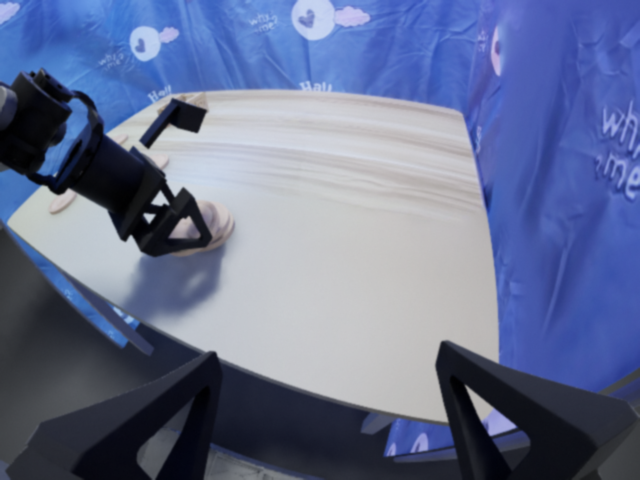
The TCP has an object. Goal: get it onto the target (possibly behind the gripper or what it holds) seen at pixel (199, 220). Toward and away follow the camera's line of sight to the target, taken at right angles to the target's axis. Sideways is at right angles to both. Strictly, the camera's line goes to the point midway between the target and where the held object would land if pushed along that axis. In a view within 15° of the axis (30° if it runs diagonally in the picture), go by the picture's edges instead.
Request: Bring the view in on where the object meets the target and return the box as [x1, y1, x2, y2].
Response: [90, 170, 250, 330]
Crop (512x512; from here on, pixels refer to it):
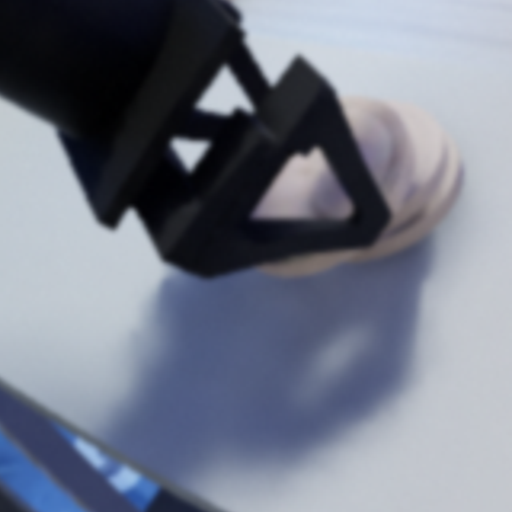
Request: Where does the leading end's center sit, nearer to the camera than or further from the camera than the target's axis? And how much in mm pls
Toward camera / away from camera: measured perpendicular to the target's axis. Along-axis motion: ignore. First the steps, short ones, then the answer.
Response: Leading end at (321,189), target at (351,160)
Gap along the axis ≈ 13.8 mm
Pushed straight on, it lands at (333,214)
Its miss has a component of 42.1 px nearer to the camera
Scale that way ≈ 1.57 px/mm
Offset = 42.1 / 1.57 = 26.8 mm
Answer: Nearer, 26.8 mm
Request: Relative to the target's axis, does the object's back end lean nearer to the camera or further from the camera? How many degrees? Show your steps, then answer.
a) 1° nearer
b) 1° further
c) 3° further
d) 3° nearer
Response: Leading end at (321,189)
10 mm back along its center line: (309,172)
If it were straight, that would be at (313,169)
The difference has a component of 0.9 px nearer to the camera
At about 1.63 px/mm, that's 0.9 / 1.63 = 0.6 mm
Its back end leans asin(0.6 / 10) = 3° that way, so its leading end points further from the camera
Answer: d
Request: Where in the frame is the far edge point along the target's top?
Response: (330,110)
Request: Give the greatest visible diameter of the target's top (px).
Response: 190 px
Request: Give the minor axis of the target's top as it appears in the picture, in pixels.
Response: 117 px
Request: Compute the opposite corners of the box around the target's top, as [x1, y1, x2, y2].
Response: [264, 99, 443, 231]
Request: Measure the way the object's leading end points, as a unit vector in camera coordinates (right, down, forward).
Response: [0.13, 0.58, 0.80]
